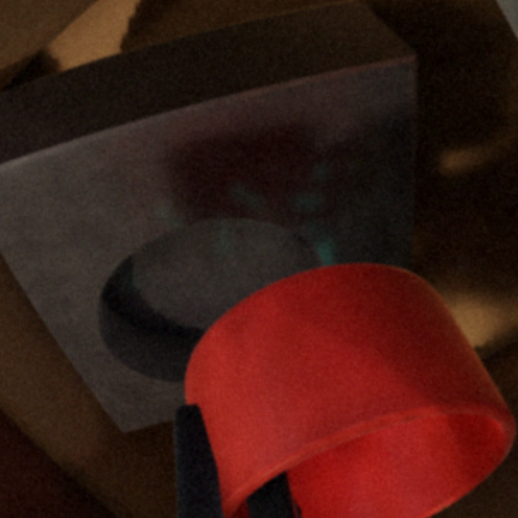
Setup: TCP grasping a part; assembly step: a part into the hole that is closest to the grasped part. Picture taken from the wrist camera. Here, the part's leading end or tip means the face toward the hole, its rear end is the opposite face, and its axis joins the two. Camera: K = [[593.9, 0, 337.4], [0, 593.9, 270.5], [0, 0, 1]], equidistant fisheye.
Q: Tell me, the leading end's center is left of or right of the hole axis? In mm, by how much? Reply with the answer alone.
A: Right, 17.8 mm
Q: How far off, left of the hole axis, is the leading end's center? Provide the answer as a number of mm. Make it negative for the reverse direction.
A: -17.8
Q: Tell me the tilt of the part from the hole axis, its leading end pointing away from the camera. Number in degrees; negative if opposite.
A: 0
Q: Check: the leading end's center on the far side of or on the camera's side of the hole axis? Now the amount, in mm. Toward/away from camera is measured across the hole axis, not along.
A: Camera's side, 14.8 mm
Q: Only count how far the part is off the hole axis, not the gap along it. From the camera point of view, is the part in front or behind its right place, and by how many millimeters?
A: In front, 14.8 mm
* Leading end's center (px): (316, 353)
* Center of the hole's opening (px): (215, 312)
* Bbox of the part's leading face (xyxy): [187, 257, 435, 425]
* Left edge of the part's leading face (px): (192, 392)
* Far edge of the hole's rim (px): (241, 375)
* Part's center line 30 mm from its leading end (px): (370, 492)
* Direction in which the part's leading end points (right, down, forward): [-0.32, -0.69, 0.65]
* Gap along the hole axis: 30.8 mm
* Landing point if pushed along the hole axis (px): (275, 247)
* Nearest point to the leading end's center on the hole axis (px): (244, 418)
